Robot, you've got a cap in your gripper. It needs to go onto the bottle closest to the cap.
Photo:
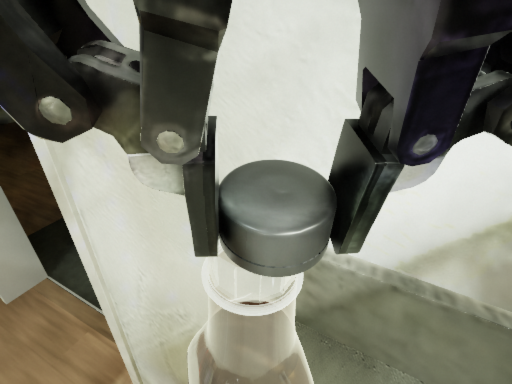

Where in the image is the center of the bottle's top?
(253, 236)
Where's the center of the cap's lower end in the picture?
(273, 230)
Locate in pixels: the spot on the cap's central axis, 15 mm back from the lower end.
(277, 197)
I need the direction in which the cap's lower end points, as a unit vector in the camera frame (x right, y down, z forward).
[-0.04, 0.80, 0.59]
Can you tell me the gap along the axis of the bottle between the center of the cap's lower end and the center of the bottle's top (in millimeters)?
3.3 mm
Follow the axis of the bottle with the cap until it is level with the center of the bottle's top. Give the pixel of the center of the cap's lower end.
(272, 238)
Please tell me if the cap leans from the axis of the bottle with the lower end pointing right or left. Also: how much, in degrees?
left, 1.0 degrees
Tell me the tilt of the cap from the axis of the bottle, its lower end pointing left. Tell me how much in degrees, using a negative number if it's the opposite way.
+1.0
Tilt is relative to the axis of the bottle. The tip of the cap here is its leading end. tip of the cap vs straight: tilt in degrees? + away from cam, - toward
+5.0°
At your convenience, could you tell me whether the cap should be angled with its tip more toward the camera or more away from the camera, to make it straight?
Toward
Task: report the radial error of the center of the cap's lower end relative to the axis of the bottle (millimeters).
6.8 mm
